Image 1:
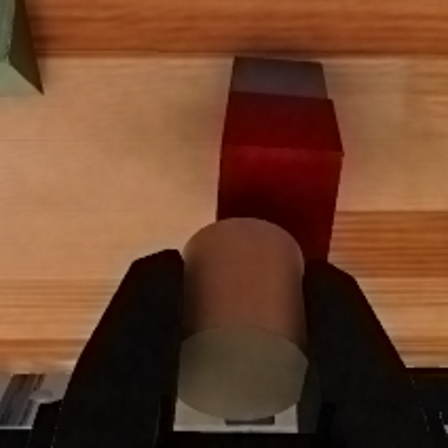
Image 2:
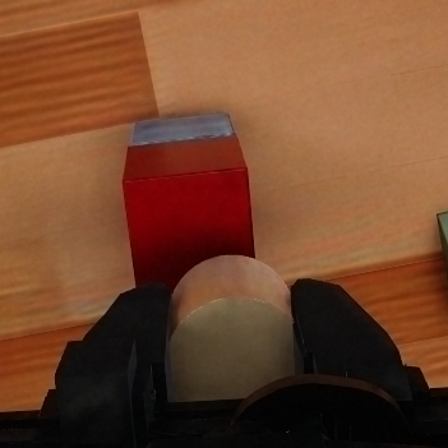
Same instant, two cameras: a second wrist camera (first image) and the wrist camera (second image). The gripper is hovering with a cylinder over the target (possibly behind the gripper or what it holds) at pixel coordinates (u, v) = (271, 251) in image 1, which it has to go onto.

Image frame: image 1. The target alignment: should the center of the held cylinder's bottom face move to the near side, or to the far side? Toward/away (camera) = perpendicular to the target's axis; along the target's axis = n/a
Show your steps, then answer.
Image 1: leading end at x=242, y=261, target at x=271, y=251
Image 2: leading end at x=230, y=313, target at x=197, y=291
Let g be the gap along the axis, d the offset away from image 1's camera, and s the offset to the right in image 1
s ≈ -7.1 mm
In image 1 it looks 2.3 mm out along the axis: 0.64 g + 0.77 d + 0.03 s = 2.3
In image 2 it looks 5.9 mm out along the axis: 0.41 g - 0.91 d + 0.06 s = 5.9
Solving: g = 8.0 mm, d = -3.4 mm
Answer: far side

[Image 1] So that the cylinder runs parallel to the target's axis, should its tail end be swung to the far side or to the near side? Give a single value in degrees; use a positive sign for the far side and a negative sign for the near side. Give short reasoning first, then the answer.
Leading end at x=242, y=261
30 mm back along its center line: x=232, y=375
If it were straight, that would be at x=234, y=365
The difference has a component of 10.6 px to the far side
At about 3.72 px/mm, that's 10.6 / 3.72 = 2.8 mm
Its tail end leans asin(2.8 / 30) = 5° that way, so its leading end points to the near side
Answer: -5

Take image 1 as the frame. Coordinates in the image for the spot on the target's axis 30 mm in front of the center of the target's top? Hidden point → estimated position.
x=270, y=346

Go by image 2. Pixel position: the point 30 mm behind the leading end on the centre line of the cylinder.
x=242, y=364

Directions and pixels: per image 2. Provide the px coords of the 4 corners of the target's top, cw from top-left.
x=120, y=180, x=248, y=166, x=268, y=392, x=151, y=406

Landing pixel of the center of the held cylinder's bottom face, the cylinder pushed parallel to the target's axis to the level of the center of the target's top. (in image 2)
x=228, y=299

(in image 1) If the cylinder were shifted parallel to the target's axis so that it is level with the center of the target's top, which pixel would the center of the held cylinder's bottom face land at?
x=243, y=239

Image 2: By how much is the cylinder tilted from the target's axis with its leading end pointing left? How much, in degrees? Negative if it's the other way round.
+1
